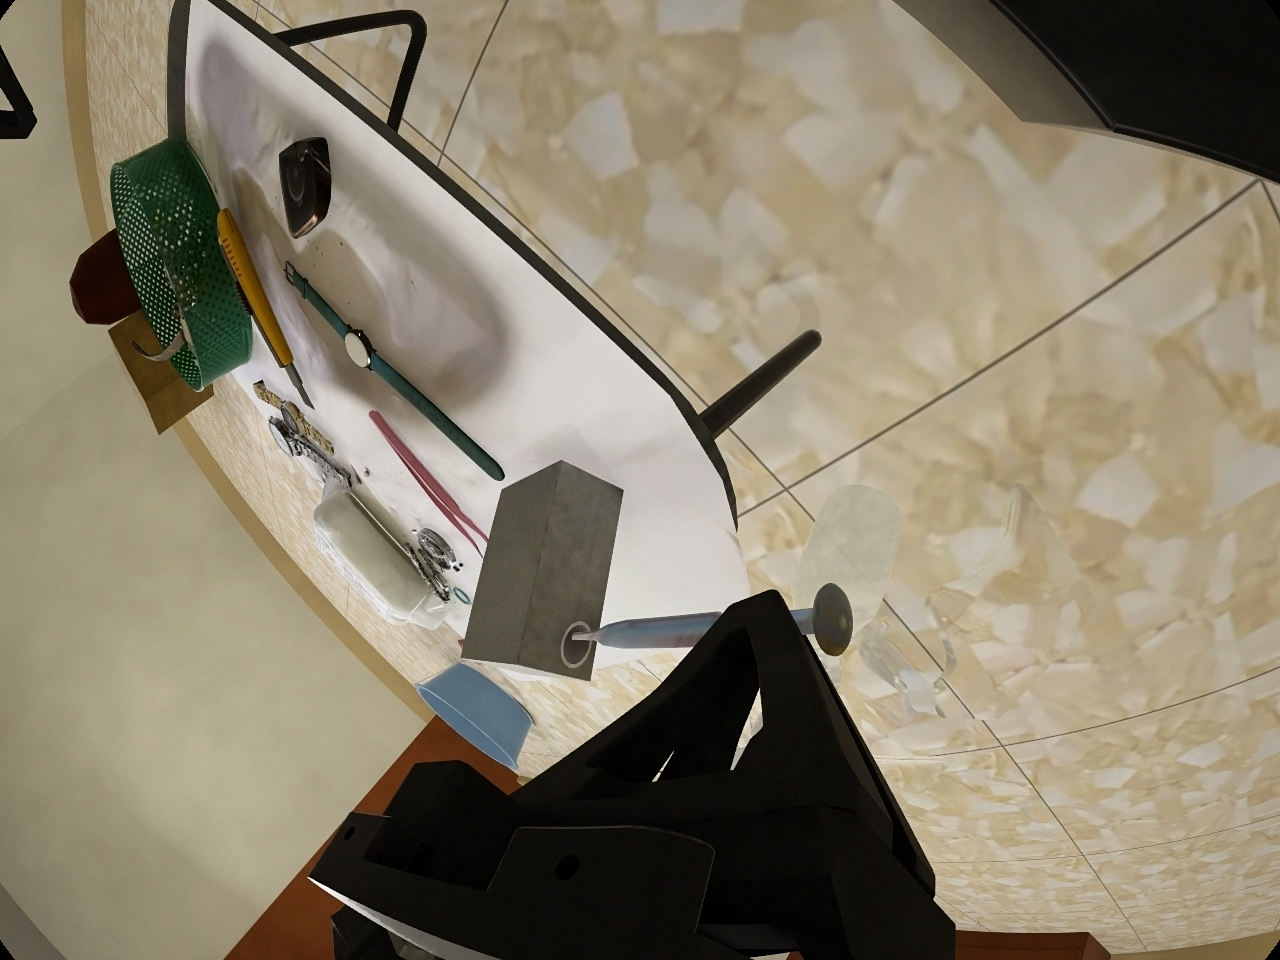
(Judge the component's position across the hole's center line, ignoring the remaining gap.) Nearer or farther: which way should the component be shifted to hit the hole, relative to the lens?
Farther
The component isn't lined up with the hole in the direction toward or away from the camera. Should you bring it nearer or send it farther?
Farther
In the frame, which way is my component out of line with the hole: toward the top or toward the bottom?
top
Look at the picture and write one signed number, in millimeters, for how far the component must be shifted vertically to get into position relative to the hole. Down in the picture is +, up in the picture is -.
+3.1 mm
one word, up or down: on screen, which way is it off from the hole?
up
